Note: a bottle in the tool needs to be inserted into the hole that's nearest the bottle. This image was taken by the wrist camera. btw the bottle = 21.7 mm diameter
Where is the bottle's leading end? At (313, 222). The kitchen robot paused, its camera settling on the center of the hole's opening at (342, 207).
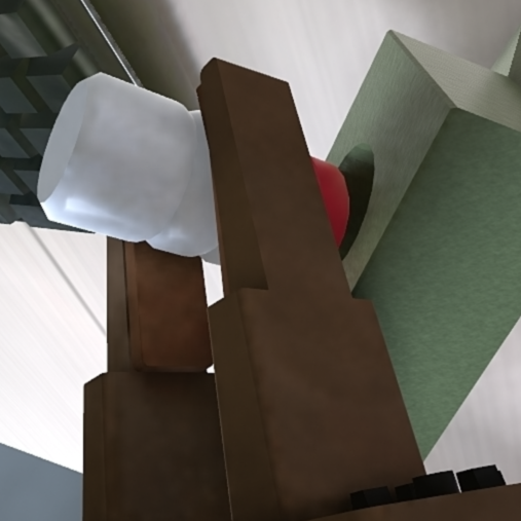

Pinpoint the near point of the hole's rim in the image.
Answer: (365, 214)
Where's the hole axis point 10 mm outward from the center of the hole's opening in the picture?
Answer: (288, 189)
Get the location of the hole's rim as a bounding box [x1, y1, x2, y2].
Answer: [313, 143, 374, 274]
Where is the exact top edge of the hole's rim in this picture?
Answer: (363, 142)
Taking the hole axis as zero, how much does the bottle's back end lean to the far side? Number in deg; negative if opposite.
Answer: -17
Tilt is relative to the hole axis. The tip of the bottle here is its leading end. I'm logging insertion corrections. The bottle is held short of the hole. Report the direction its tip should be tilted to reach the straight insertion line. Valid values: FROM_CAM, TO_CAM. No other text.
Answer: TO_CAM
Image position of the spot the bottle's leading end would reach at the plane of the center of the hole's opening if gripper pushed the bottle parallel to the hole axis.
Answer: (334, 229)
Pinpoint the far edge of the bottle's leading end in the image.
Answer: (283, 211)
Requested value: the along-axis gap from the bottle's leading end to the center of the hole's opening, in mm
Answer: 4.0
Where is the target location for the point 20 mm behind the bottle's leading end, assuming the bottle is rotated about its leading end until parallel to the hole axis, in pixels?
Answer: (202, 185)
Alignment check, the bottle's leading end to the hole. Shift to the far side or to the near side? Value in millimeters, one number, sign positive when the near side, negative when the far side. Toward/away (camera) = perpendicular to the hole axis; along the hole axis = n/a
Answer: 0.1
